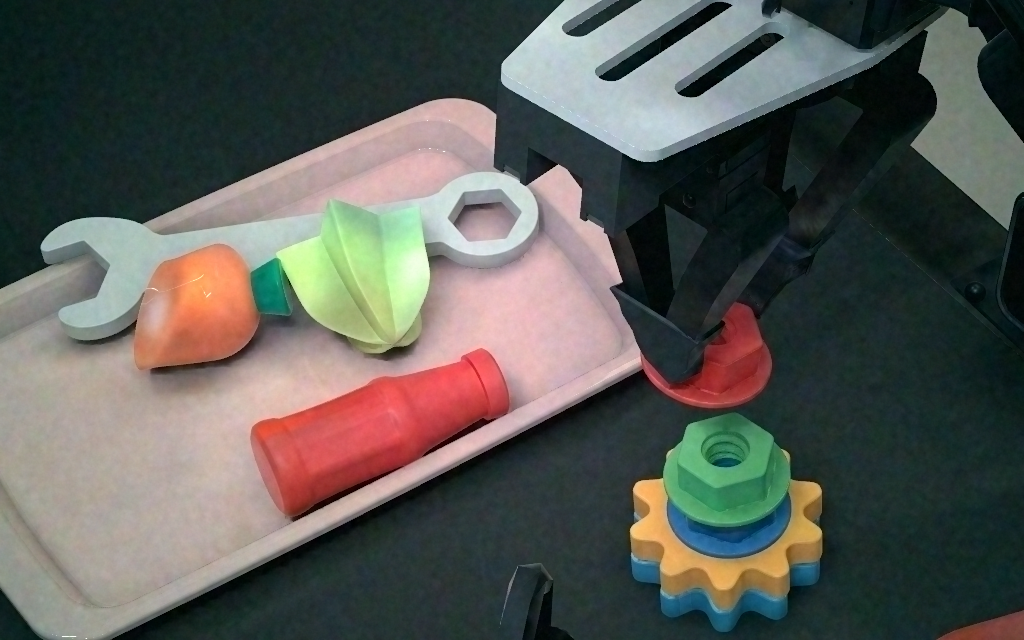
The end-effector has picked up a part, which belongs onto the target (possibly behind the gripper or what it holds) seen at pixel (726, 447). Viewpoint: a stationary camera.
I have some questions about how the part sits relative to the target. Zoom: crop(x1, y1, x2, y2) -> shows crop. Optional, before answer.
crop(600, 250, 850, 500)
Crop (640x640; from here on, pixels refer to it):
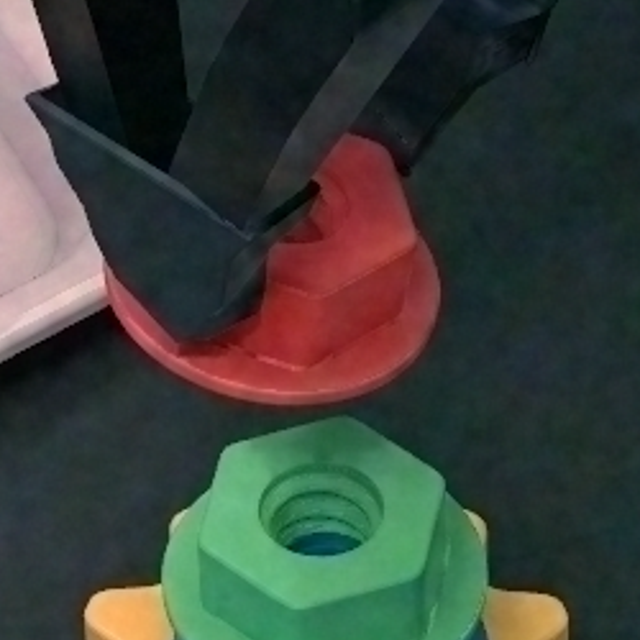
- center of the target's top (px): (322, 506)
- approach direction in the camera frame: [0.09, 0.70, 0.71]
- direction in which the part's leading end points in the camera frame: [-0.08, 0.71, 0.70]
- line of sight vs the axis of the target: 41°
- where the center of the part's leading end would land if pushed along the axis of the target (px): (276, 456)
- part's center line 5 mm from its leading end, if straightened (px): (268, 251)
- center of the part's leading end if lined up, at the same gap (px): (317, 336)

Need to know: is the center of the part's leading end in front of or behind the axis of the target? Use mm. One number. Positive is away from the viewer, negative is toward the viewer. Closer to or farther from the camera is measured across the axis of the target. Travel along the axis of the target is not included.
7.2

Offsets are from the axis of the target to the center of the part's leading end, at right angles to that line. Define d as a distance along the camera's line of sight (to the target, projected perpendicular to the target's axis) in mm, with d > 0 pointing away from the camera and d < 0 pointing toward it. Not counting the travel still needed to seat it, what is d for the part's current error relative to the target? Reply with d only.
7.2

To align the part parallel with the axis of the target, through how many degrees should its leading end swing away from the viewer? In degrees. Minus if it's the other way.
2

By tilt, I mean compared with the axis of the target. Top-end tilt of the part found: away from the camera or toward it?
The top end is tilted 2° away from the camera.

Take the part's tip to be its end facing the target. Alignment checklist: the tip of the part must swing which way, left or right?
right

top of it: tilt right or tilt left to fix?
left
